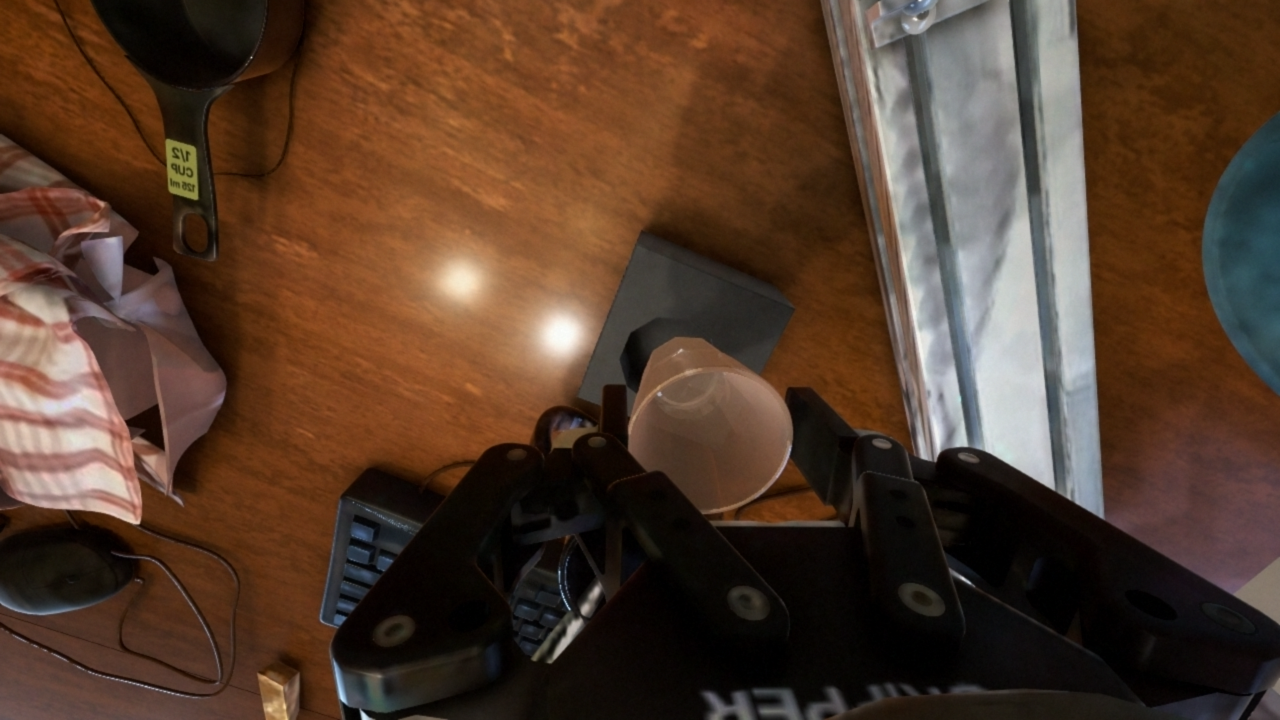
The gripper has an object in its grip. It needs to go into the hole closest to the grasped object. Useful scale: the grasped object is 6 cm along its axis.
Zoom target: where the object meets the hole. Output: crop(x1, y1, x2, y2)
crop(580, 260, 830, 510)
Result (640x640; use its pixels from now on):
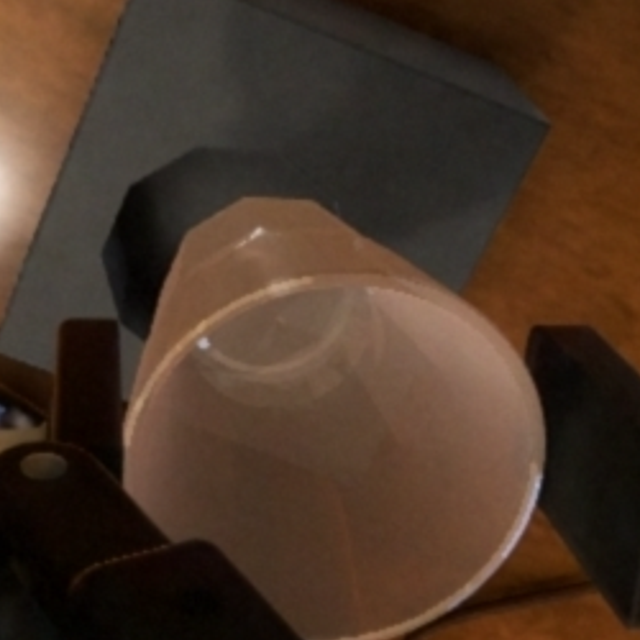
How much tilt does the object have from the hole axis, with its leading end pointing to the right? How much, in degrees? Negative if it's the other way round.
-6
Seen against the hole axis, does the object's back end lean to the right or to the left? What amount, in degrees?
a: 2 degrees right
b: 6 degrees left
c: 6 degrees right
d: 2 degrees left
c
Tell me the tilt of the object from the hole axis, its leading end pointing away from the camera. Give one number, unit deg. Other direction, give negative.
+1
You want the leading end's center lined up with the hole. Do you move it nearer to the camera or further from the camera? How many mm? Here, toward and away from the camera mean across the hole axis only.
5.8 mm further
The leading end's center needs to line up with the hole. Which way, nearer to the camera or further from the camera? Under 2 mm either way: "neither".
further
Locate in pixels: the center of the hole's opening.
(226,264)
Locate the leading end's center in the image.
(267,293)
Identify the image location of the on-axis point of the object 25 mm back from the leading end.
(290,355)
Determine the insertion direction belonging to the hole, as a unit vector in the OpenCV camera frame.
[0.04, -0.37, 0.93]
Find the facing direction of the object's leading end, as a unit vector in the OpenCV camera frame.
[-0.05, -0.35, 0.94]
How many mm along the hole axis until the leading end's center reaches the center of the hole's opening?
28.7 mm
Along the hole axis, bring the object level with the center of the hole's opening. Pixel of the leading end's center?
(261,233)
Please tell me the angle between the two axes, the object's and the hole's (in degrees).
6
